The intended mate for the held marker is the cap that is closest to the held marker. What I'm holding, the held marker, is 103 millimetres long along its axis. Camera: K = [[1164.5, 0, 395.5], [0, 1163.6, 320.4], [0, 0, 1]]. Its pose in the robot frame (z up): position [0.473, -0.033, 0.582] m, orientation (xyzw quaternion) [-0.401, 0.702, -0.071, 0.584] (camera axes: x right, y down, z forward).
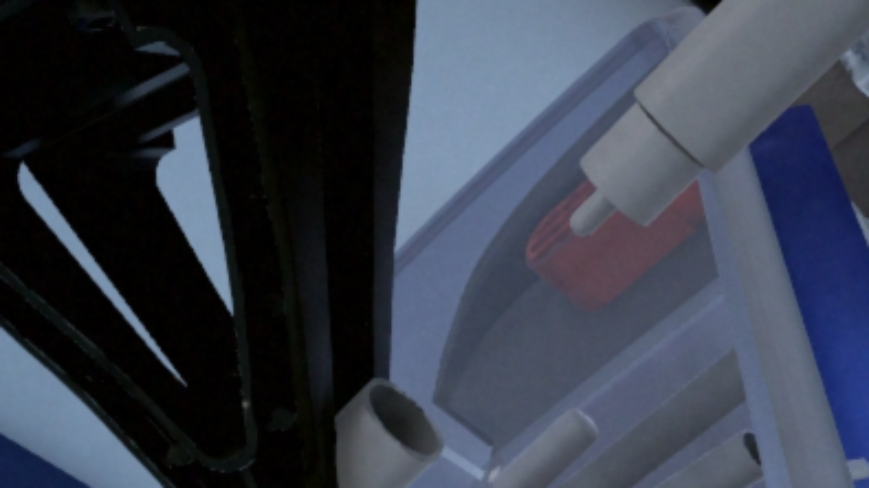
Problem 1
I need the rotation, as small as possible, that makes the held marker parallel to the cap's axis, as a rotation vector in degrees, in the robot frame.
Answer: [0, 0, 1]
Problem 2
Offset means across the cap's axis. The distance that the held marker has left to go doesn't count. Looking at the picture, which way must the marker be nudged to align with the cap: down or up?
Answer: Down
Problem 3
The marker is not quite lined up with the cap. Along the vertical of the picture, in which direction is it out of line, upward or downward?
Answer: Upward
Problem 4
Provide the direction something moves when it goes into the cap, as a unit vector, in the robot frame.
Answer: [0.00, 1.00, 0.00]
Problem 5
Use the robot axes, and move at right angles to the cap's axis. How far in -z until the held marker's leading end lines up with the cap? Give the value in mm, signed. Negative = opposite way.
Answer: +2.1
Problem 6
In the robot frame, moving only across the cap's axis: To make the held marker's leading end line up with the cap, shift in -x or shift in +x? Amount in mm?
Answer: +x, 0.5 mm
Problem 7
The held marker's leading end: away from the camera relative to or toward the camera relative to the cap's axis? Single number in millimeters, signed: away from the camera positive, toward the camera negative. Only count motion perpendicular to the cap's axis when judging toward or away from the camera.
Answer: -1.3
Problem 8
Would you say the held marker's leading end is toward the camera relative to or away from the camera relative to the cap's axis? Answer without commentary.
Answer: toward
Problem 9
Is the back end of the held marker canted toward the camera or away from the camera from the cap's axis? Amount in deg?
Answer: toward, 1°
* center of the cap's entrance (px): [403, 419]
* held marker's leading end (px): [573, 231]
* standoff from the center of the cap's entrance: 31.8 mm
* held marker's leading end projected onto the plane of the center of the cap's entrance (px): [390, 412]
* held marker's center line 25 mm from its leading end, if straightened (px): [743, 65]
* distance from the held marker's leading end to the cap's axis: 2.2 mm
